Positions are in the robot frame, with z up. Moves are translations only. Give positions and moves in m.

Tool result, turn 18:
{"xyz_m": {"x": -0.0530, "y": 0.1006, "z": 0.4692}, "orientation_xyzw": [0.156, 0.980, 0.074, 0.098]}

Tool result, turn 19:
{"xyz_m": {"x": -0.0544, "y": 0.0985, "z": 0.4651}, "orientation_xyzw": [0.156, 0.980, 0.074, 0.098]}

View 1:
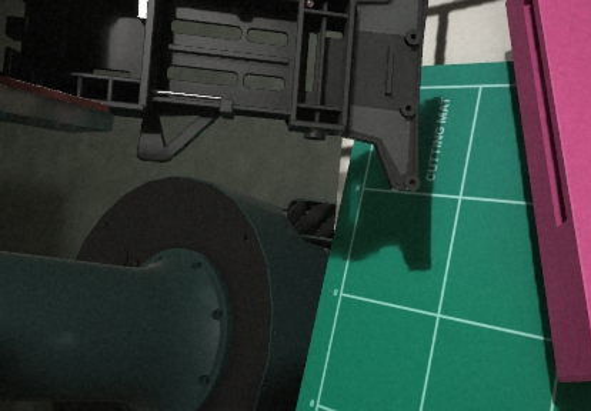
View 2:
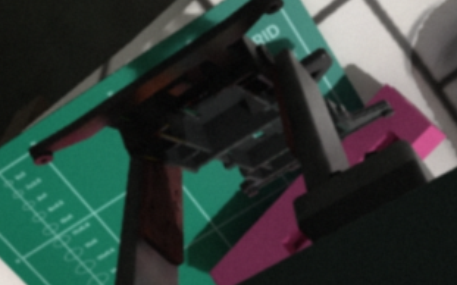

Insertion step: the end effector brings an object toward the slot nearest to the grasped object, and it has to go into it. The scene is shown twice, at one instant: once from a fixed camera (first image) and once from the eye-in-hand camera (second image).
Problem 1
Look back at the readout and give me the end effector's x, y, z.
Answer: {"x": -0.0544, "y": 0.0985, "z": 0.4651}
